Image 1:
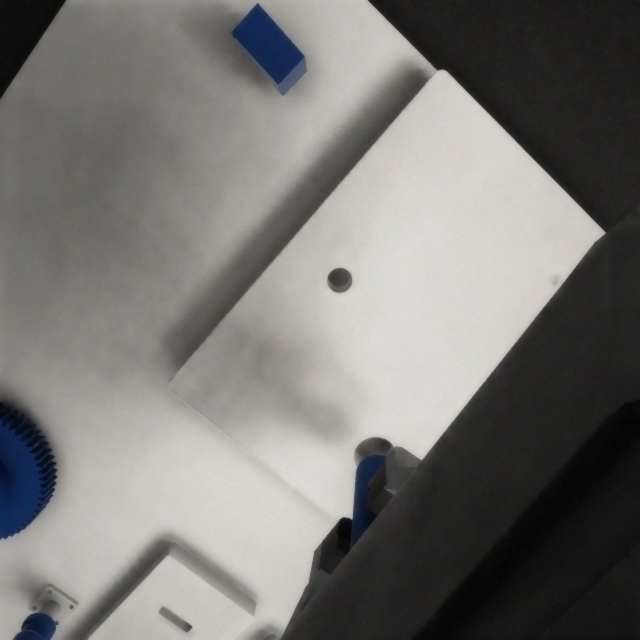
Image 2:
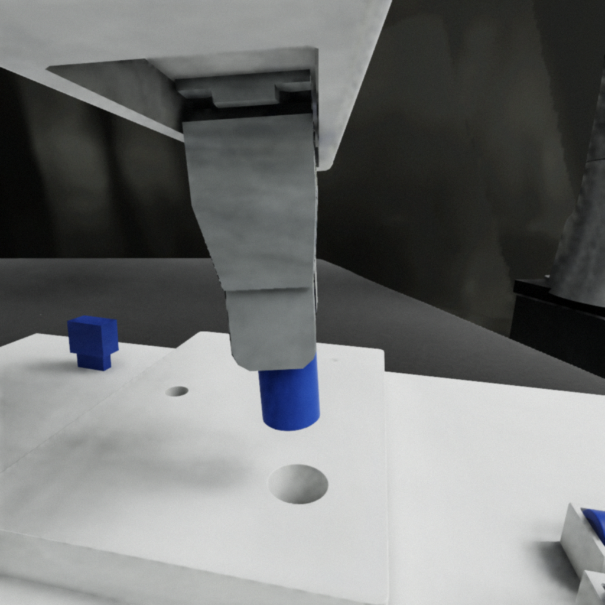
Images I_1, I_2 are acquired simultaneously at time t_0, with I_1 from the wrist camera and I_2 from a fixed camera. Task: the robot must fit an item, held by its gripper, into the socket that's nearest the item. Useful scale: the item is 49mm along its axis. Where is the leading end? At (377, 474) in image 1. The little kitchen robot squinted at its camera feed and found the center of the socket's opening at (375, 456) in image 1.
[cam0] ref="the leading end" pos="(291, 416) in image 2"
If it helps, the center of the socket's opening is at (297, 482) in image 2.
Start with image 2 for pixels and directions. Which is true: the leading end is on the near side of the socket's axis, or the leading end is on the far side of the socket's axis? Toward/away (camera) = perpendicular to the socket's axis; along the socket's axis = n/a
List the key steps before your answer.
Image 2: leading end at (291, 416), socket at (297, 482)
Image 1: leading end at (377, 474), socket at (375, 456)
Let g be the gap along the axis, d the offset away from image 2's camera, and s the offset to the right in image 2
s ≈ -2.5 mm
In image 2 it looks 16.5 mm out along the axis: 0.8 g + 0.6 d + 0.01 s = 16.5
In image 1 it looks 6.3 mm out along the axis: 0.5 g - 0.64 d + 0.58 s = 6.3
Solving: g = 18.8 mm, d = 2.5 mm
Answer: Far side
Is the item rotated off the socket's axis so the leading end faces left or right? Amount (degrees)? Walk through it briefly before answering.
Leading end at (291, 416)
10 mm back along its center line: (288, 382)
If it were straight, that would be at (292, 382)
The difference has a component of 3.9 px left
At about 3.72 px/mm, that's 3.9 / 3.72 = 1.0 mm
Its rear end leans asin(1.0 / 10) = 6° that way, so its leading end points right
Answer: 6° right
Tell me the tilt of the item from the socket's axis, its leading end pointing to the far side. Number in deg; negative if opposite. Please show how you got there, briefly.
Leading end at (291, 416)
10 mm back along its center line: (288, 382)
If it were straight, that would be at (292, 382)
The difference has a component of 0.0 px to the near side
At about 1.59 px/mm, that's 0.0 / 1.59 = 0.0 mm
Its rear end leans asin(0.0 / 10) = 0° that way
Answer: 0
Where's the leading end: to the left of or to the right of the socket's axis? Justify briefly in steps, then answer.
Leading end at (291, 416), socket at (297, 482)
Gap along the axis ≈ 18.9 mm
Pushed straight in, it lands at (289, 476)
Its miss has a component of 8.9 px left
Scale that way ≈ 3.54 px/mm
Offset = 8.9 / 3.54 = 2.5 mm
Answer: Left
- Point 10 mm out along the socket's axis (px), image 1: (377, 470)
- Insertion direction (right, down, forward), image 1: [0.02, -0.24, 0.97]
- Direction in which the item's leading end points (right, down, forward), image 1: [0.11, -0.18, 0.98]
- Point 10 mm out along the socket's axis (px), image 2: (299, 450)
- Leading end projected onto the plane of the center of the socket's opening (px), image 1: (373, 448)
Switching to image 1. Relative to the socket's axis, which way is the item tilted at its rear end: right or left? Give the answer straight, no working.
Left
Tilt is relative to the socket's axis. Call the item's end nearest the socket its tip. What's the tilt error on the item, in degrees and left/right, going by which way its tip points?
4° right
